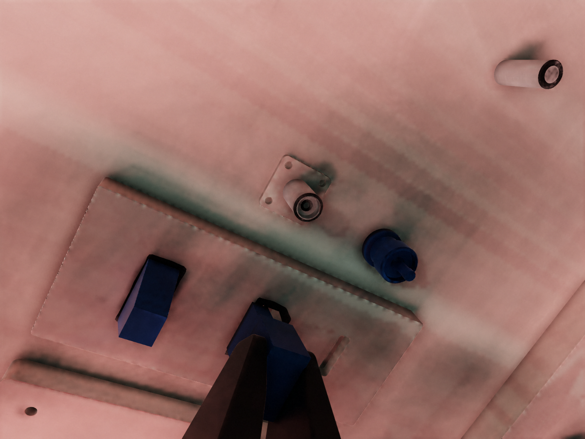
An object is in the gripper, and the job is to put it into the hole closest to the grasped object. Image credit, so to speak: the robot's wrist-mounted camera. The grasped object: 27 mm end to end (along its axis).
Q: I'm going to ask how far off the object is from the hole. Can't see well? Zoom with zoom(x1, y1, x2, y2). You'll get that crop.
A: zoom(190, 270, 350, 430)
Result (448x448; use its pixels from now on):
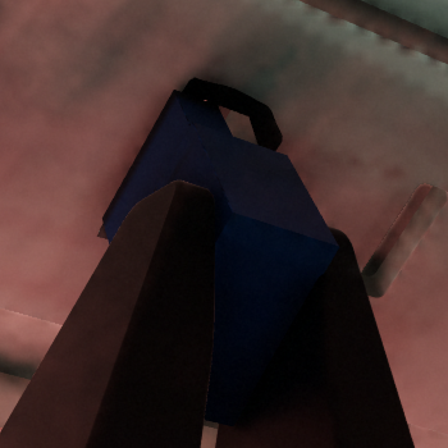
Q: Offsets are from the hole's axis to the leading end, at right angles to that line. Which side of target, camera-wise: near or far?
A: Near.
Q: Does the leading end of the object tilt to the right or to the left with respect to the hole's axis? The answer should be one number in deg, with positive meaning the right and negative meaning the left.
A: -5
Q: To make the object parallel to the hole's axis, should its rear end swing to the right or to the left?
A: Left
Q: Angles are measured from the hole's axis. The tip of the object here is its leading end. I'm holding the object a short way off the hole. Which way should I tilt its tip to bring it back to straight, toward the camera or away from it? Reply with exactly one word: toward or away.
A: toward
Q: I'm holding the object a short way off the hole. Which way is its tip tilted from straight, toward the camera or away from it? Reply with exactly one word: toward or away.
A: away
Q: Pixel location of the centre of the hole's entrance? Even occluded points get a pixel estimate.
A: (199,175)
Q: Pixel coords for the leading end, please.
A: (171,165)
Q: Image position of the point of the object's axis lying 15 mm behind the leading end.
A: (202,245)
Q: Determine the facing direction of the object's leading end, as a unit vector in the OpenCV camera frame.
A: [-0.30, -0.30, 0.90]
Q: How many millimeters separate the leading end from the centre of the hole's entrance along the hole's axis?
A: 1.0 mm
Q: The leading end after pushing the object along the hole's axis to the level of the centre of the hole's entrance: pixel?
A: (170,160)
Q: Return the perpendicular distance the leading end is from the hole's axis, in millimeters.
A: 4.1 mm
